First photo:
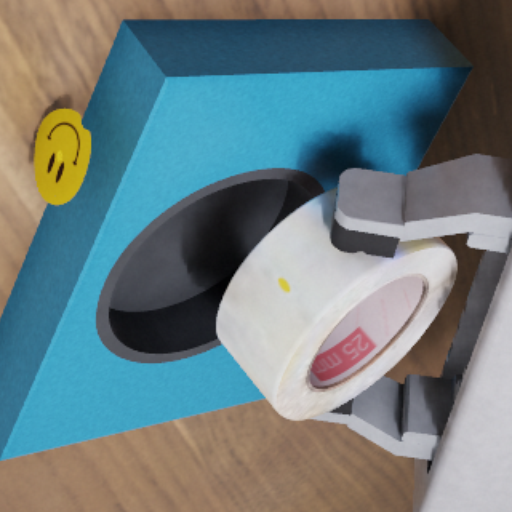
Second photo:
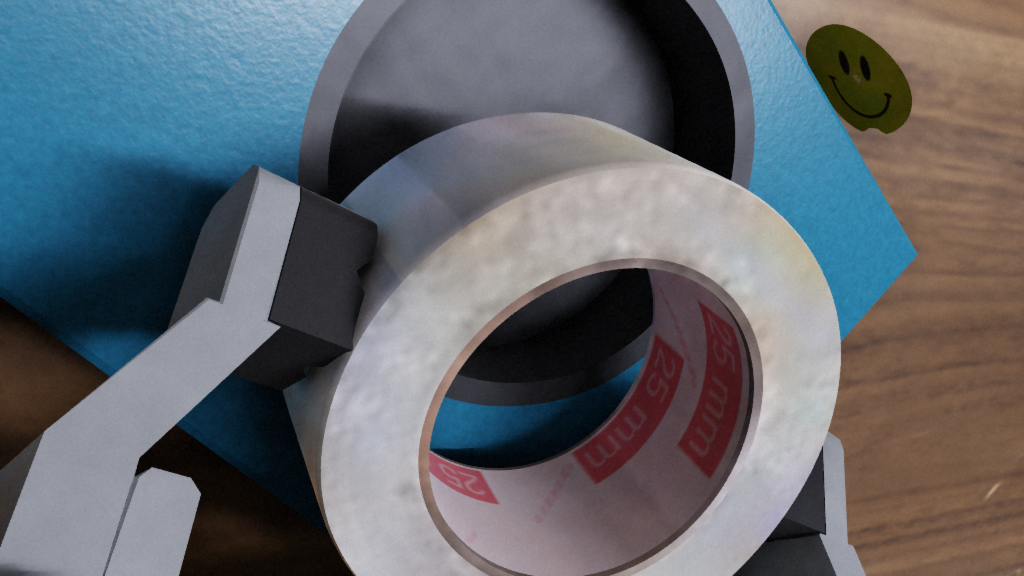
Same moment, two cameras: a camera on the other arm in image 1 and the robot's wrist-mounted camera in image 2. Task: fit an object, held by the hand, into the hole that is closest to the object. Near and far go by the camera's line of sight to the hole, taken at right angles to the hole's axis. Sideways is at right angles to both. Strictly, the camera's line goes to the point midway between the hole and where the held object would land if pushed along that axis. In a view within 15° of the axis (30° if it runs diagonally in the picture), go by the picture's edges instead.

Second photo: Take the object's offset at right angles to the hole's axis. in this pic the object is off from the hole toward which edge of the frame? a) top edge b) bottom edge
b
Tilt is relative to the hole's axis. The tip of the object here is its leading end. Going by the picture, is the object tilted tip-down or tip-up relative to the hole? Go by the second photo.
tip-up
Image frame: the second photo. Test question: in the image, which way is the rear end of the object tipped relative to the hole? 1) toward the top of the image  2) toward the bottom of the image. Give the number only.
2
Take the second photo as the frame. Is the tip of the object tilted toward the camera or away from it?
away
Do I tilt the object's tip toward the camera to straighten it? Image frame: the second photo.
Yes.
